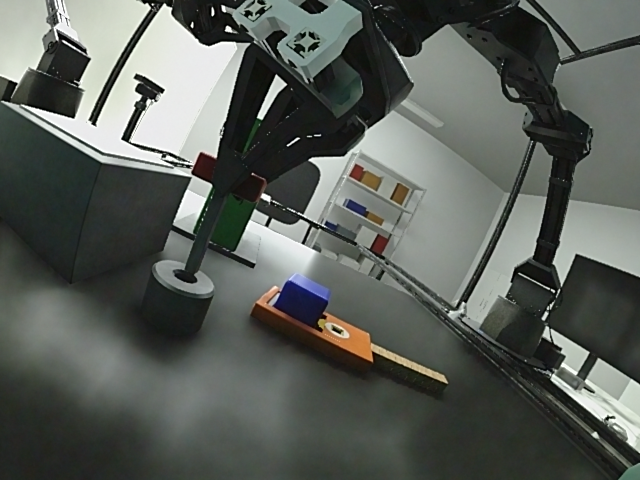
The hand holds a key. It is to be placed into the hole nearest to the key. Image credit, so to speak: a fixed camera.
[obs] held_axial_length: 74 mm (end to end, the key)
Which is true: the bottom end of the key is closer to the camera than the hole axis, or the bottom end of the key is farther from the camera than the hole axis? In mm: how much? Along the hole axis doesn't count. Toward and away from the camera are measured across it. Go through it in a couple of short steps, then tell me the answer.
Leading end at [191, 271], hole at [184, 276]
Gap along the axis ≈ 1.7 mm
Pushed straight in, it lands at [190, 273]
Its miss has a component of 4.5 px farther from the camera
Scale that way ≈ 0.61 px/mm
Offset = 4.5 / 0.61 = 7.4 mm
=> farther, 7.4 mm

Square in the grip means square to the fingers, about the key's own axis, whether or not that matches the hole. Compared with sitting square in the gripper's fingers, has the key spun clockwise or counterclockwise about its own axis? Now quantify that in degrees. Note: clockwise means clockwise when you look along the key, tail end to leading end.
Hard to tell from this view: probably between 5 degrees clockwise and 34 degrees counterclockwise. A closer look or another angle would help.
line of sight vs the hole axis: 66 degrees
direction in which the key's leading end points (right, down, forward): [-0.43, 0.89, 0.12]
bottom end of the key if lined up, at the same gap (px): [185, 273]
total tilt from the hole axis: 1 degree
